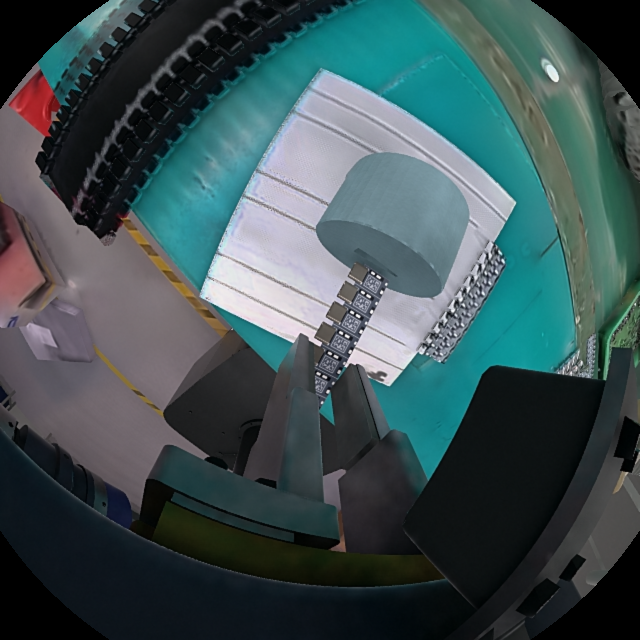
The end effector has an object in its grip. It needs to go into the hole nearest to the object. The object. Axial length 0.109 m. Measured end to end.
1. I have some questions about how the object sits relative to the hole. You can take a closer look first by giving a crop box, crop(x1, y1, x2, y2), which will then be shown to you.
crop(280, 180, 500, 400)
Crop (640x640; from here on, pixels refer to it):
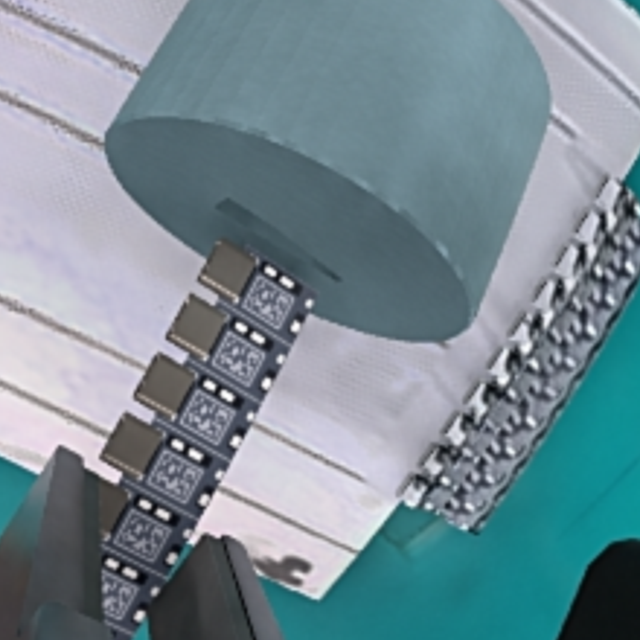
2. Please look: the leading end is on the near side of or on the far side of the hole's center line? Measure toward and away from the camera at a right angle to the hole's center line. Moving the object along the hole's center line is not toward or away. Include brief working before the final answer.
Leading end at (272, 262), hole at (282, 241)
Gap along the axis ≈ 1.6 mm
Pushed straight in, it lands at (276, 254)
Its miss has a component of 13.5 px to the far side
Scale that way ≈ 1.97 px/mm
Offset = 13.5 / 1.97 = 6.9 mm
=> Far side
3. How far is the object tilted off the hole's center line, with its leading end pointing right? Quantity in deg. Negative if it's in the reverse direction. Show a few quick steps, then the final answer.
Leading end at (272, 262)
50 mm back along its center line: (132, 530)
If it were straight, that would be at (131, 529)
The difference has a component of 1.5 px right
At about 6.21 px/mm, that's 1.5 / 6.21 = 0.2 mm
Its back end leans asin(0.2 / 50) = 0° that way
=> 0
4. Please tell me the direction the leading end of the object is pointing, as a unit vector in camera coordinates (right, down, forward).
[0.47, -0.88, 0.06]
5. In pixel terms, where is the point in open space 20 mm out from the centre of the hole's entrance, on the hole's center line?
(225, 350)
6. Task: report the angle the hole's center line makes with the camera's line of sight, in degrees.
70
